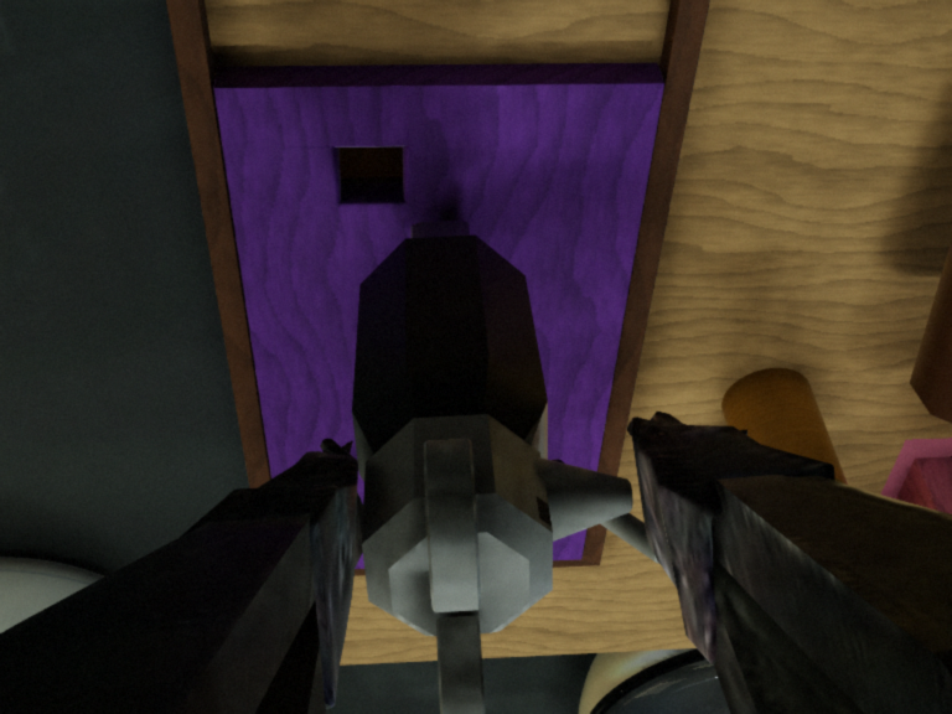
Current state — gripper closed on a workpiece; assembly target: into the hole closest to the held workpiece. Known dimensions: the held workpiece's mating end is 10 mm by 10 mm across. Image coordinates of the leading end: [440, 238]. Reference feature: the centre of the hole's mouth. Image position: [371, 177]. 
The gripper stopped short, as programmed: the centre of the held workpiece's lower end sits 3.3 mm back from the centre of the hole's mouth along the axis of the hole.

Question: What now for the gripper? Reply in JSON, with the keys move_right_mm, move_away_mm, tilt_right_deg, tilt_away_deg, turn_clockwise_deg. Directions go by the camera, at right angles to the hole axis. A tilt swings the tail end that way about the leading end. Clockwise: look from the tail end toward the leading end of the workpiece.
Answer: {"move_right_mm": -11.6, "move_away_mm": -11.5, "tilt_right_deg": 1, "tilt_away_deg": 12, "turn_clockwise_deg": 3}

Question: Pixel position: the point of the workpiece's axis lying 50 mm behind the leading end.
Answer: [449, 403]

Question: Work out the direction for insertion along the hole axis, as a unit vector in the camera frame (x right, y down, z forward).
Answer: [-0.07, -0.71, 0.70]

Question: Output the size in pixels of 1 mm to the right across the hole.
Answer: 5.8

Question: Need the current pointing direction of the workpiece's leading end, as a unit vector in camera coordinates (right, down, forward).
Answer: [-0.05, -0.55, 0.83]

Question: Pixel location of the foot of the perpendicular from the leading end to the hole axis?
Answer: [371, 188]

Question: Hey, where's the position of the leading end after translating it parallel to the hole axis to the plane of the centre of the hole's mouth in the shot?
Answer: [439, 226]

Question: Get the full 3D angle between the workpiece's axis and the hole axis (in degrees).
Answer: 12°
